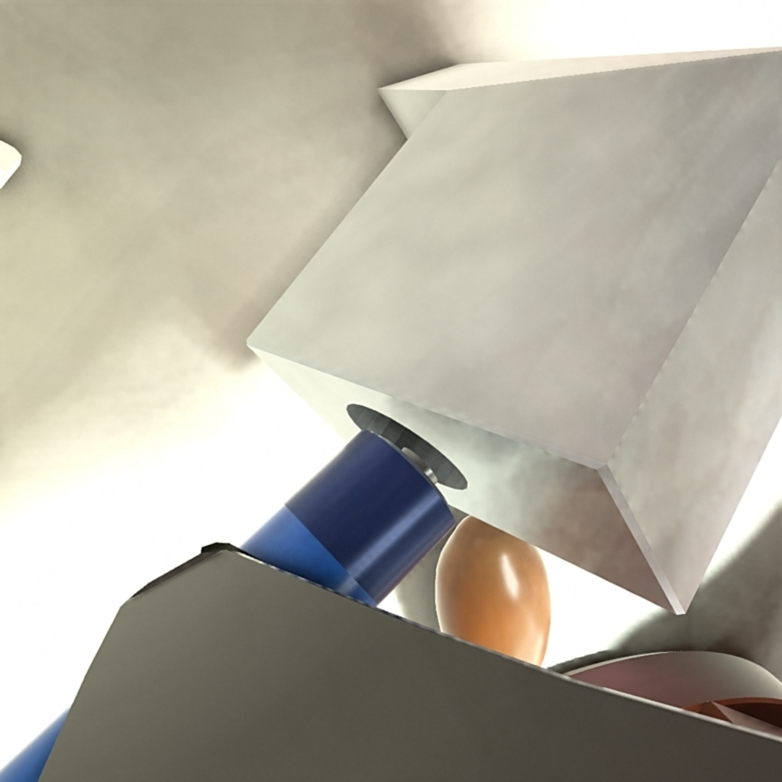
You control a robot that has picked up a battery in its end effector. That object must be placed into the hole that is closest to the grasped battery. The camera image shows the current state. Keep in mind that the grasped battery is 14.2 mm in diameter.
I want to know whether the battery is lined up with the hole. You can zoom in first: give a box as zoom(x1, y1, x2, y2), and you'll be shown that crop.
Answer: zoom(220, 340, 650, 770)
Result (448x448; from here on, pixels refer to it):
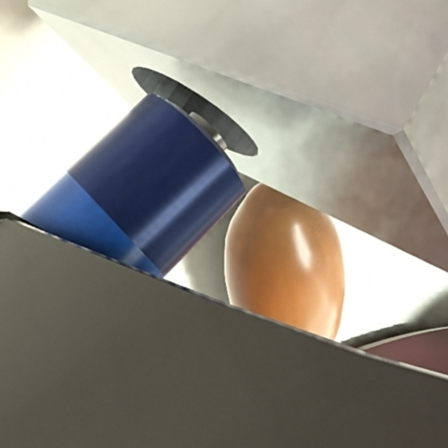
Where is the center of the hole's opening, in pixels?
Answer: (193, 112)
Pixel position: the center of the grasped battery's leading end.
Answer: (208, 130)
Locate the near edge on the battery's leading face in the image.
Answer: (216, 120)
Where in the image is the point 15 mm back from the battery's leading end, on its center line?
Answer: (102, 235)
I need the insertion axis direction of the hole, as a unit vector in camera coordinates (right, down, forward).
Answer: [0.55, -0.79, 0.27]
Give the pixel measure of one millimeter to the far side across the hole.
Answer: 1.8
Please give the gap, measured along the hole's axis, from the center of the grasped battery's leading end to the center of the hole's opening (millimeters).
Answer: 3 mm
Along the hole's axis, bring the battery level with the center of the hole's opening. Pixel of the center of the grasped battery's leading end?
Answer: (222, 109)
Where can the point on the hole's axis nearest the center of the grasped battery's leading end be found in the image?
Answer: (181, 131)
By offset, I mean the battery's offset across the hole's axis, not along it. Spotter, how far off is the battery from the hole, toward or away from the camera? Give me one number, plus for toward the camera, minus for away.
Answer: +9 mm
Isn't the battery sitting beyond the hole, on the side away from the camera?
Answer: No
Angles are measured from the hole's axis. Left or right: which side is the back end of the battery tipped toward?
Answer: Left
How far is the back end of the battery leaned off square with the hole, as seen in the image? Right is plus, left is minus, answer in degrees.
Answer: -12°
